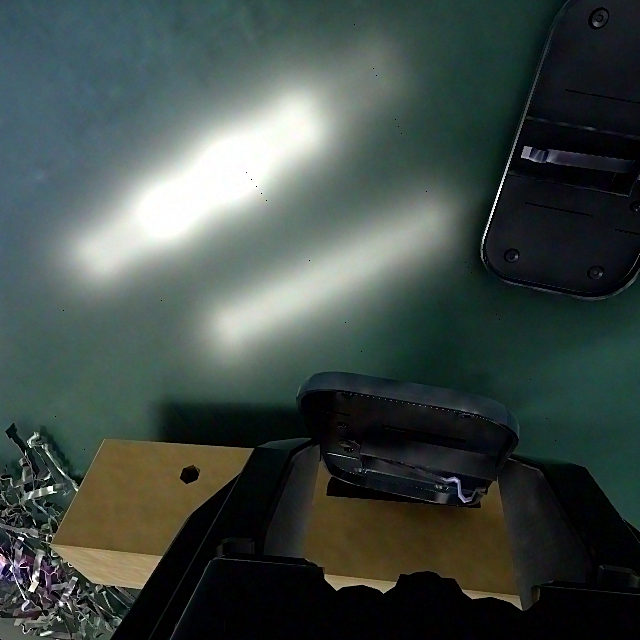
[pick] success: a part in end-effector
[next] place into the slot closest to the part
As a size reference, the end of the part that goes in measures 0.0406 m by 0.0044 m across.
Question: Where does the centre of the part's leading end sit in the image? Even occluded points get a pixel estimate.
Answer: (400, 487)
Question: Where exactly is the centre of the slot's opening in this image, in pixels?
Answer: (401, 490)
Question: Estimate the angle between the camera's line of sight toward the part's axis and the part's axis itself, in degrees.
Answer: 13
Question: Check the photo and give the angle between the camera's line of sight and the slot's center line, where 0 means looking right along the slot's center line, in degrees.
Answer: 27
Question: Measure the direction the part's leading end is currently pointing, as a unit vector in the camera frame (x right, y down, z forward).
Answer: [0.13, 0.52, 0.84]
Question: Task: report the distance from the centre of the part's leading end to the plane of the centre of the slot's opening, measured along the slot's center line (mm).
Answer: 1.2
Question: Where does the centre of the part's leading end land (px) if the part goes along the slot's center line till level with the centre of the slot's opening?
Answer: (400, 489)
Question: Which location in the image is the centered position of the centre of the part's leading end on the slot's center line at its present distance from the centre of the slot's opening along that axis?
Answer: (401, 488)
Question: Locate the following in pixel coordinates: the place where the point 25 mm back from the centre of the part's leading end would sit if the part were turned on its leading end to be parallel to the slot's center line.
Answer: (399, 439)
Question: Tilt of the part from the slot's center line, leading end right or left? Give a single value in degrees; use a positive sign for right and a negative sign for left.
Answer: -1
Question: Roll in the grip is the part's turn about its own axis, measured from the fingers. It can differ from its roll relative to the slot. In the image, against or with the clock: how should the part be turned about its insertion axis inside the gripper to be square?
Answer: against the clock
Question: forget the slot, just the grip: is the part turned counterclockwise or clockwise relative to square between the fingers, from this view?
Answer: clockwise
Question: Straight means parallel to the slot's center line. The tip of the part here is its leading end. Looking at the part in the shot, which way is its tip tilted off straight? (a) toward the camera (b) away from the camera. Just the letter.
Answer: b
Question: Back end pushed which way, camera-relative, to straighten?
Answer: Away from the camera.
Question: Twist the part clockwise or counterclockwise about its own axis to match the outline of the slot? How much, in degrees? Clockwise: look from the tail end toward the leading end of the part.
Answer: 7° counterclockwise
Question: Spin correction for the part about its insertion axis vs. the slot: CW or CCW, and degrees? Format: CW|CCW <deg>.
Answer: CCW 7
